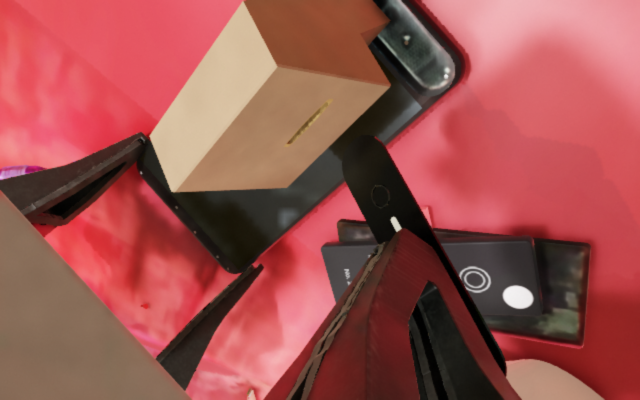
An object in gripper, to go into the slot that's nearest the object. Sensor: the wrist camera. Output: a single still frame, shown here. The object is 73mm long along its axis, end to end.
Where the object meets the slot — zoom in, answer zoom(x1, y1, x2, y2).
zoom(200, 30, 460, 290)
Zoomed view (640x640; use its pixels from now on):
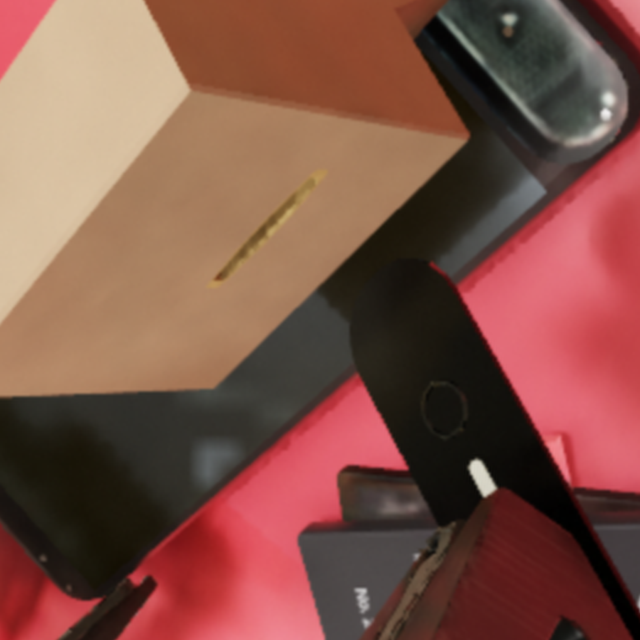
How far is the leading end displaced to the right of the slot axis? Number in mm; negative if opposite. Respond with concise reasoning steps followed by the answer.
Leading end at [375, 275], slot at [265, 231]
Gap along the axis ≈ 11.2 mm
Pushed straight in, it lands at [332, 197]
Its miss has a component of 74.4 px right
Scale that way ≈ 8.69 px/mm
Offset = 74.4 / 8.69 = 8.6 mm
=> 8.6
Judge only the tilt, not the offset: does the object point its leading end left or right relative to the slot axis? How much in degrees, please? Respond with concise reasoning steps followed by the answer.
Leading end at [375, 275]
20 mm back along its center line: [457, 426]
If it were straight, that would be at [457, 425]
The difference has a component of 0.1 px left
At about 9.32 px/mm, that's 0.1 / 9.32 = 0.0 mm
Its tail end leans asin(0.0 / 20) = 0° that way
=> 0°
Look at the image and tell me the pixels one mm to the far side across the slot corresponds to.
4.0
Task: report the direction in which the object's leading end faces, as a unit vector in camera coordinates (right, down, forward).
[-0.43, -0.85, 0.32]
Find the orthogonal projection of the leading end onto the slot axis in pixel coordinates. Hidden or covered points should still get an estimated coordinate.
[307, 310]
